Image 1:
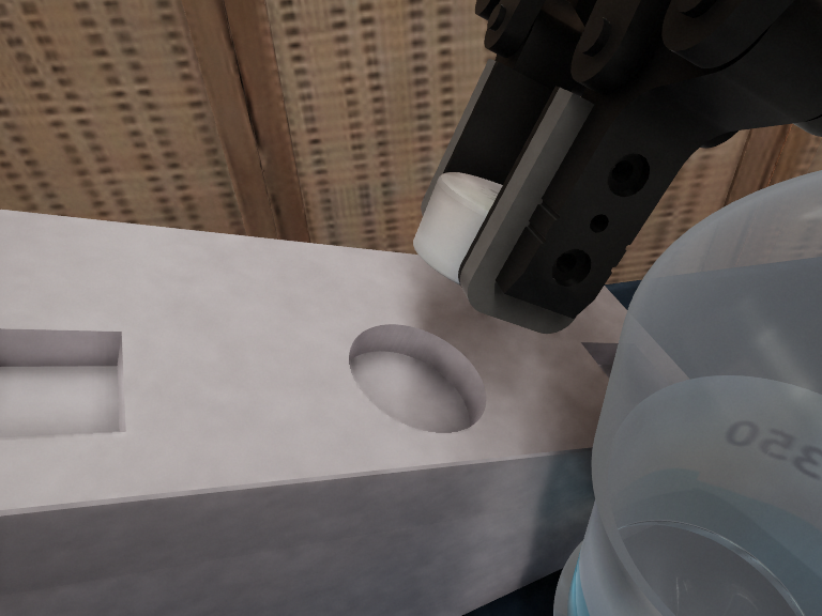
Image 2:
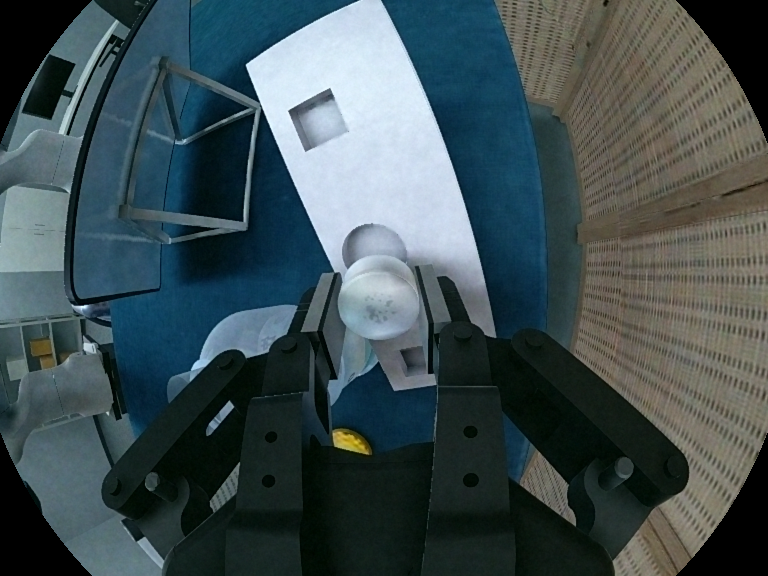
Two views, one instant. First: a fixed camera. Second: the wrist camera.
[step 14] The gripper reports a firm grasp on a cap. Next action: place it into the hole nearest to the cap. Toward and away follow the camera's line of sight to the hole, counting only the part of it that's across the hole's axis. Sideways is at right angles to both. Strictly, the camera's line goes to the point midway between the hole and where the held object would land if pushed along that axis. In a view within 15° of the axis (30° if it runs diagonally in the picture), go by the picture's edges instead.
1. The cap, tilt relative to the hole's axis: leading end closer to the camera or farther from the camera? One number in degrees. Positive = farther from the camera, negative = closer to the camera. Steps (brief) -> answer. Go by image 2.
Leading end at (379, 288)
10 mm back along its center line: (378, 301)
If it were straight, that would be at (374, 301)
The difference has a component of 1.5 px closer to the camera
At about 2.24 px/mm, that's 1.5 / 2.24 = 0.7 mm
Its back end leans asin(0.7 / 10) = 4° that way, so its leading end points farther from the camera
So: 4
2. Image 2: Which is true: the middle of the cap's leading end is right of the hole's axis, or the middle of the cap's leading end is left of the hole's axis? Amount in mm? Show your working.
Leading end at (379, 288), hole at (373, 255)
Gap along the axis ≈ 25.7 mm
Pushed straight in, it lands at (389, 263)
Its miss has a component of 17.3 px right
Scale that way ≈ 2.07 px/mm
Offset = 17.3 / 2.07 = 8.4 mm
So: 8.4 mm right
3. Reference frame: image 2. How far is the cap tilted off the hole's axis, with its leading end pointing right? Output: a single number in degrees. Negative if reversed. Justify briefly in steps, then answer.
Leading end at (379, 288)
10 mm back along its center line: (378, 301)
If it were straight, that would be at (374, 301)
The difference has a component of 4.1 px right
At about 2.67 px/mm, that's 4.1 / 2.67 = 1.5 mm
Its back end leans asin(1.5 / 10) = 9° that way, so its leading end points left
So: -9
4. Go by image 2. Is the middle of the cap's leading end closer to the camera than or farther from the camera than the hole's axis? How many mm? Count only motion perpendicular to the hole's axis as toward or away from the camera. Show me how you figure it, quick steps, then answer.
Image 2: leading end at (379, 288), hole at (373, 255)
Image 1: leading end at (480, 267), hole at (419, 374)
Let g be the gap along the axis, d the offset away from image 2's camera, and s the offset to the right in image 2
s ≈ 8.4 mm
In image 2 it looks 10.6 mm out along the axis: 0.43 g + 0.9 d - 0.07 s = 10.6
In image 1 it looks 25.3 mm out along the axis: 0.78 g - 0.03 d + 0.62 s = 25.3
Solving: g = 25.8 mm, d = 0.1 mm
So: 0.1 mm farther
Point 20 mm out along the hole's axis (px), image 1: (456, 305)
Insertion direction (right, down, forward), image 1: [-0.37, 0.75, 0.55]
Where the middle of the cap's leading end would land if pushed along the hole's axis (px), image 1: (432, 355)
